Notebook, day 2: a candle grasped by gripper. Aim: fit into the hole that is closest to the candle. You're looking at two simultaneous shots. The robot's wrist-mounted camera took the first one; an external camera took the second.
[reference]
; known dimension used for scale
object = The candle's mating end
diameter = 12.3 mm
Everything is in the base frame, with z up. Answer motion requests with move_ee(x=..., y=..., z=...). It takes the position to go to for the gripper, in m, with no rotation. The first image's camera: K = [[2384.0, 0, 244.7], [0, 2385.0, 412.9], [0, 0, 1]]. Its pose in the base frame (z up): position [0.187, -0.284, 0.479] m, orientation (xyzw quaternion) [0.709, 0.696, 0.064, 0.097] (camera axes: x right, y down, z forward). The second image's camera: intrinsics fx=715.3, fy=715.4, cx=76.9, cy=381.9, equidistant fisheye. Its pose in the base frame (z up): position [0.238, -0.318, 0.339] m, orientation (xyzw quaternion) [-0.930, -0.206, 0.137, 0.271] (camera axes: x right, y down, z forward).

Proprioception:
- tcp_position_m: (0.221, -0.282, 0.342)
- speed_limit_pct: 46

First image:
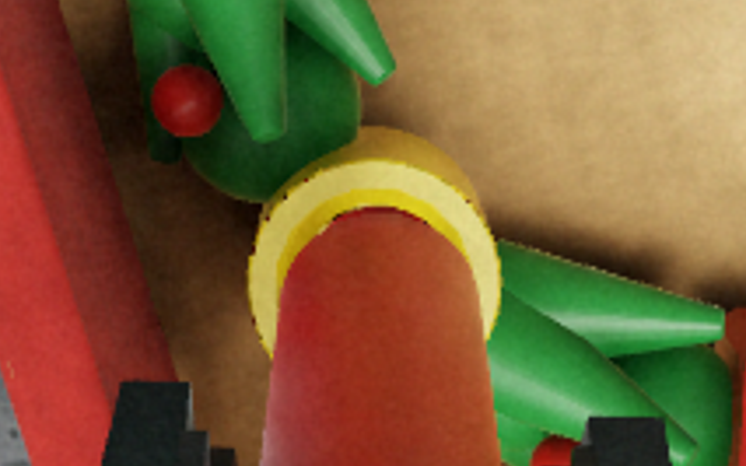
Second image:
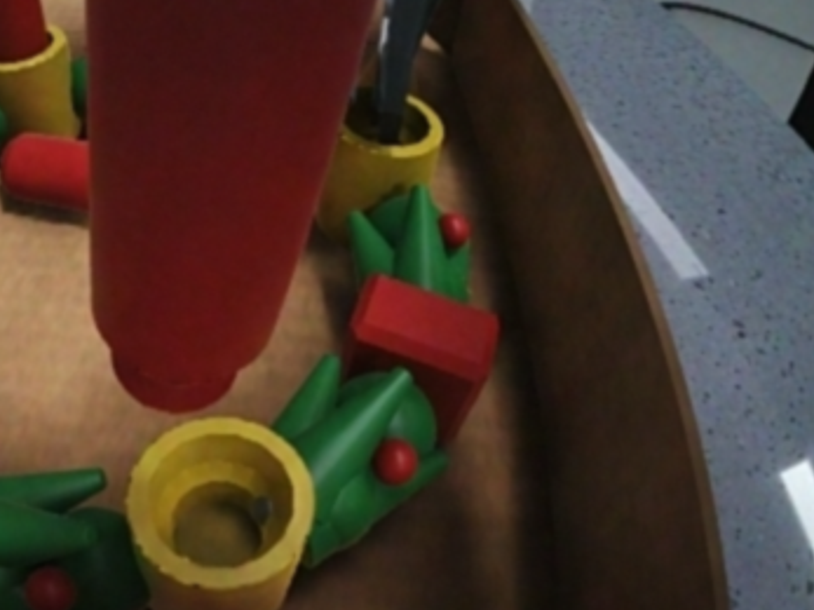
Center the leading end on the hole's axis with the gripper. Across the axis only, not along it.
move_ee(x=0.227, y=-0.282, z=0.342)
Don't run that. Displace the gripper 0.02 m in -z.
move_ee(x=0.221, y=-0.282, z=0.322)
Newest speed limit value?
46%
